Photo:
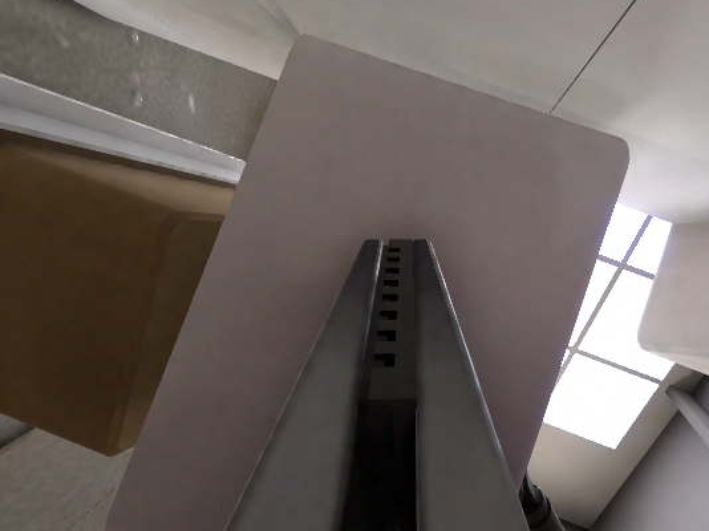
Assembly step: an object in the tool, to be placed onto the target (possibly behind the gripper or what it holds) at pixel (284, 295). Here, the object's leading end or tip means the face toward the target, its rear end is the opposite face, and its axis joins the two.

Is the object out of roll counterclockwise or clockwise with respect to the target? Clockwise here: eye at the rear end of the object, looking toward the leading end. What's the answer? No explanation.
clockwise

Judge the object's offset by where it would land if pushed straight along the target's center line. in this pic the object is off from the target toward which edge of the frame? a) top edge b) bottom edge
a

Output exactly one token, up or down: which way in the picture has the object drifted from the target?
up

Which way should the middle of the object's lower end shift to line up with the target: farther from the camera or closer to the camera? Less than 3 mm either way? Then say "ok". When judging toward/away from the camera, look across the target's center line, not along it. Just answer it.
farther

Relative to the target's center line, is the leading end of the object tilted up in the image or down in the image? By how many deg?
down, 1°

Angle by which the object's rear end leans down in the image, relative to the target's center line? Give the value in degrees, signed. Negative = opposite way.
-1

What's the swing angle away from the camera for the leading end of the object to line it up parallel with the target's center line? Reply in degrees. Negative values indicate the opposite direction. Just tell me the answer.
-1

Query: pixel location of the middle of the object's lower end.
(340, 295)

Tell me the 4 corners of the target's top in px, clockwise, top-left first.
(171, 213), (354, 228), (322, 323), (109, 465)

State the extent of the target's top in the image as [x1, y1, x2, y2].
[109, 213, 354, 465]

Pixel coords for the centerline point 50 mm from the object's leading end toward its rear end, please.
(432, 329)

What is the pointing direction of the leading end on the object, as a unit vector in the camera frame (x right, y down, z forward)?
[-0.94, -0.34, 0.04]

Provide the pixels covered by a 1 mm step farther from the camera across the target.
0.7

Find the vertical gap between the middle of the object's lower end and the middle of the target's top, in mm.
31 mm

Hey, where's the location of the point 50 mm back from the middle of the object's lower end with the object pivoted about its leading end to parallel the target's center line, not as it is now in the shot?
(431, 330)
